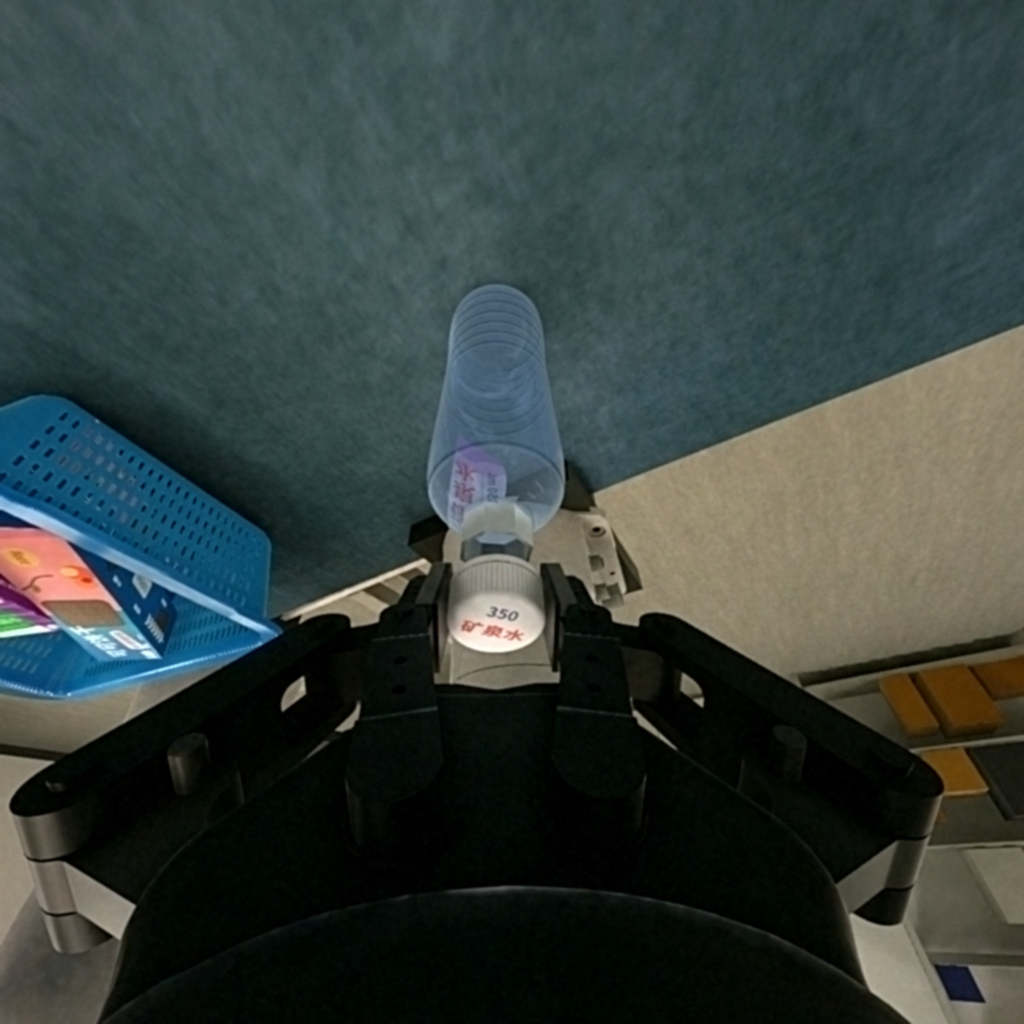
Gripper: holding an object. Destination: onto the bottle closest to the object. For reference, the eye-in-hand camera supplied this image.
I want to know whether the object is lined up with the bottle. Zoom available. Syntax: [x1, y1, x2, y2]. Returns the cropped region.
[430, 450, 620, 640]
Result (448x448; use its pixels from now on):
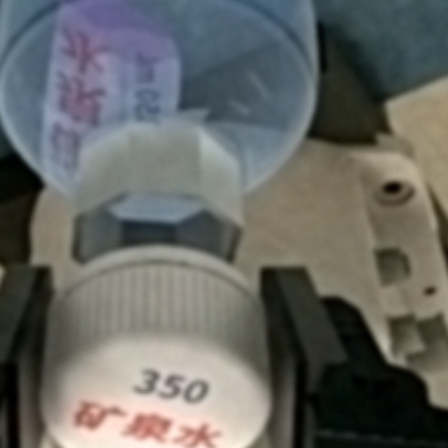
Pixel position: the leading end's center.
(156, 322)
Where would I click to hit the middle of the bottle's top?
(155, 243)
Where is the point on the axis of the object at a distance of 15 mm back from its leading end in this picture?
(156, 403)
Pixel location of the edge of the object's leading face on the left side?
(47, 322)
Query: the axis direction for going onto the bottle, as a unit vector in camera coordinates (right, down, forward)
[-0.02, -0.75, 0.66]
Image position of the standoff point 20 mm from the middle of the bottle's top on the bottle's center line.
(155, 359)
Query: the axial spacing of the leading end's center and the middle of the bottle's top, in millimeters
10 mm
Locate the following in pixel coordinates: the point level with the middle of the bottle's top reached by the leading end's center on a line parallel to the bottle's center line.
(156, 267)
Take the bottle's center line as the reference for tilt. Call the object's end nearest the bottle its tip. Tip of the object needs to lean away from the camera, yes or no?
No
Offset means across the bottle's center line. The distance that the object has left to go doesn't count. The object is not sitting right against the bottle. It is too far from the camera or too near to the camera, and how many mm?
Too far from the camera, by 7 mm.
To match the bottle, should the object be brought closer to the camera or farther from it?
Closer
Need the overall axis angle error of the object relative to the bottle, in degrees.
10.3 deg
